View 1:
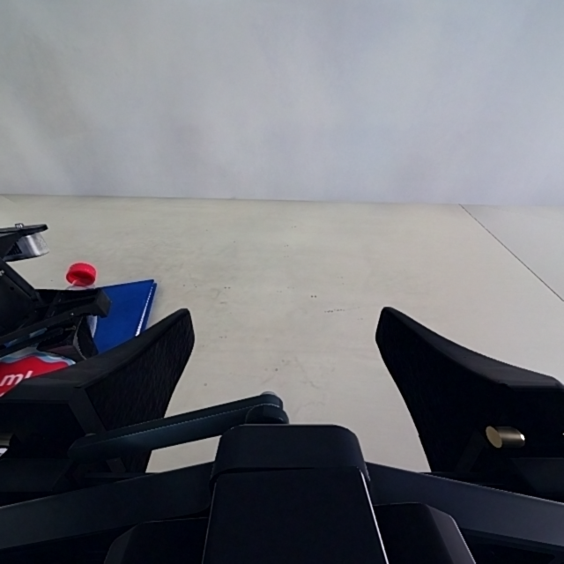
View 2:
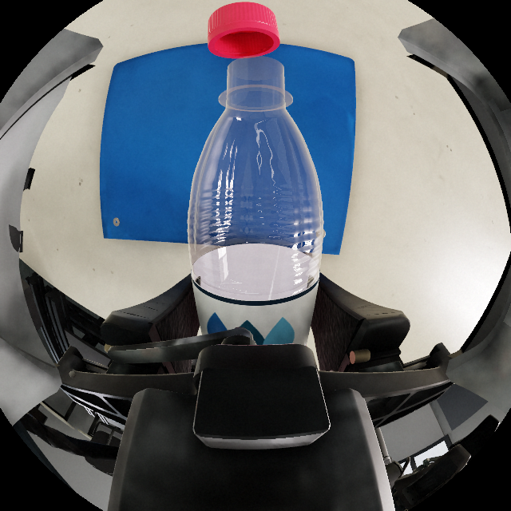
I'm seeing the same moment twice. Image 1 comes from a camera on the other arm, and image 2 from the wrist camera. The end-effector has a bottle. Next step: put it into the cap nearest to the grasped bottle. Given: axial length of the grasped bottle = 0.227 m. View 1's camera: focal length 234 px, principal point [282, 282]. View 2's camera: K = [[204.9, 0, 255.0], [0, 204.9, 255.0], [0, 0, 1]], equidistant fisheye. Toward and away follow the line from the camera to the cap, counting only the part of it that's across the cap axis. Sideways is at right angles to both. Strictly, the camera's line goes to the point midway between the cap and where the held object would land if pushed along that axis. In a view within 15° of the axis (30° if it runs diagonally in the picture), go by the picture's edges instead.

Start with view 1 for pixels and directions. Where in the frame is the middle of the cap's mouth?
[80, 278]

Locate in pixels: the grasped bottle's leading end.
[84, 286]

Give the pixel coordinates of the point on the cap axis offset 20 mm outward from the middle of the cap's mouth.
[78, 288]

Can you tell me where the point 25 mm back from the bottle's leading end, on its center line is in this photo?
[77, 298]

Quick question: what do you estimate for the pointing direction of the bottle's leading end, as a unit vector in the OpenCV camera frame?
[-0.28, -0.63, 0.73]

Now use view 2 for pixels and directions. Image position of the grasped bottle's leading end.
[255, 69]

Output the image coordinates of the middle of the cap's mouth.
[244, 44]

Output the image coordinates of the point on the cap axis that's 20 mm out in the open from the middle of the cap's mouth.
[247, 80]

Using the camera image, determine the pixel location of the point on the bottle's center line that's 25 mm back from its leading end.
[255, 116]

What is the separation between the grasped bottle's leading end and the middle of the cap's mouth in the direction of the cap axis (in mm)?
13 mm

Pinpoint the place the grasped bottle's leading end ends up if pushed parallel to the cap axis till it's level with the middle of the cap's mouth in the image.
[253, 47]

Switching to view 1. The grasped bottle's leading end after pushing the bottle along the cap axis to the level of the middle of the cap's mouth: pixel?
[85, 279]

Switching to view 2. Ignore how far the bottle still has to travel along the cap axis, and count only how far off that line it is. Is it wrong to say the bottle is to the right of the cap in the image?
No

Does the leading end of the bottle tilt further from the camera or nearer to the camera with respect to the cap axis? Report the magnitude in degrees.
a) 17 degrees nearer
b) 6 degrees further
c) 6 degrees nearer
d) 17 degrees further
b

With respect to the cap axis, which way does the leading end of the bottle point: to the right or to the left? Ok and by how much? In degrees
Right, 4 degrees

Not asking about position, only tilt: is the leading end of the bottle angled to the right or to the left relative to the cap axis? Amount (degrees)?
Right, 4 degrees

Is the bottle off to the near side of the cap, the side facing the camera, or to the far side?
far

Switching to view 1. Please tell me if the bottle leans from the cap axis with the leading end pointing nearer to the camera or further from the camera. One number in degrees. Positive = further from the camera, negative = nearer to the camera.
3

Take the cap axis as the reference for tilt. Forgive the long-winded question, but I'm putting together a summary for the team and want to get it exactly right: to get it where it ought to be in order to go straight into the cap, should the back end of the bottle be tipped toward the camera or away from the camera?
Away
